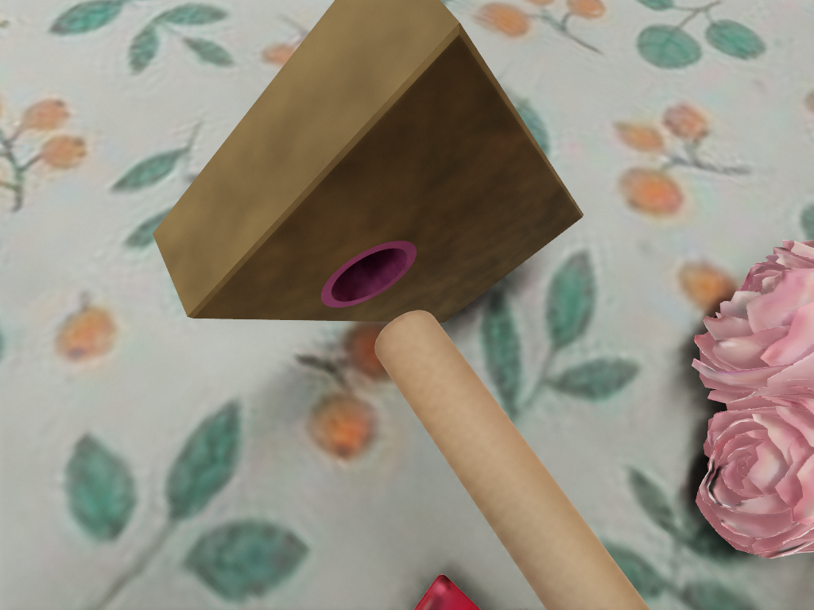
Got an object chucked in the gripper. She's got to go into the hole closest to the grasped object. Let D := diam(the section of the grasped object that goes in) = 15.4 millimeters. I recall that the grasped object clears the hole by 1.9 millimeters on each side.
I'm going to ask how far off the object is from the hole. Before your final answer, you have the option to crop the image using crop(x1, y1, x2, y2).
crop(210, 210, 590, 590)
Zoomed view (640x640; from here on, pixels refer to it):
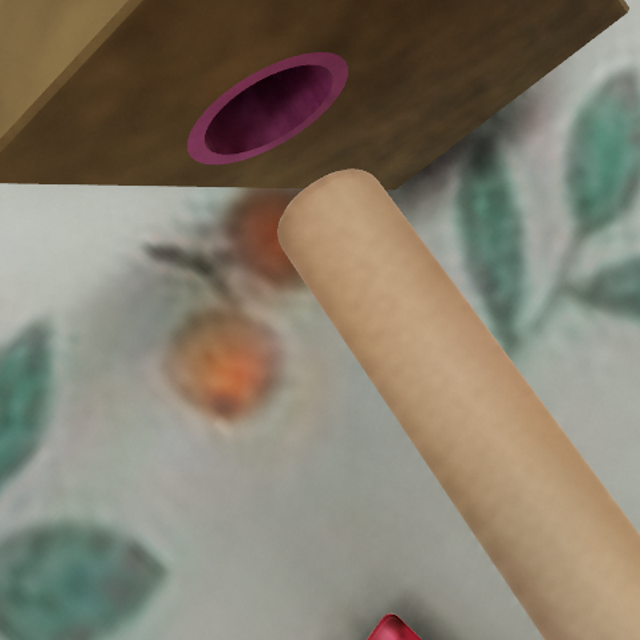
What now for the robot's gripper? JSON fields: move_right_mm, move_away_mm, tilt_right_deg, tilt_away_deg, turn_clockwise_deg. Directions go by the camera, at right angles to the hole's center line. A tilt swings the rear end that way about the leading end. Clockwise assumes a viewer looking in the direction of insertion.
{"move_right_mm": 0.5, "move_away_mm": -3.9, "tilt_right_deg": -4, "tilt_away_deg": -1, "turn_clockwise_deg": 0}
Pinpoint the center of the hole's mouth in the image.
(270, 111)
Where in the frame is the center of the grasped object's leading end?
(311, 188)
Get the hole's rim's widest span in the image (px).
144
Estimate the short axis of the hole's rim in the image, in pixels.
59
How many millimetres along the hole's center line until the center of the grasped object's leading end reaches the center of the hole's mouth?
10.9 mm
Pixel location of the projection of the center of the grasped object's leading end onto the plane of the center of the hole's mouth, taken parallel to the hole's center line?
(273, 123)
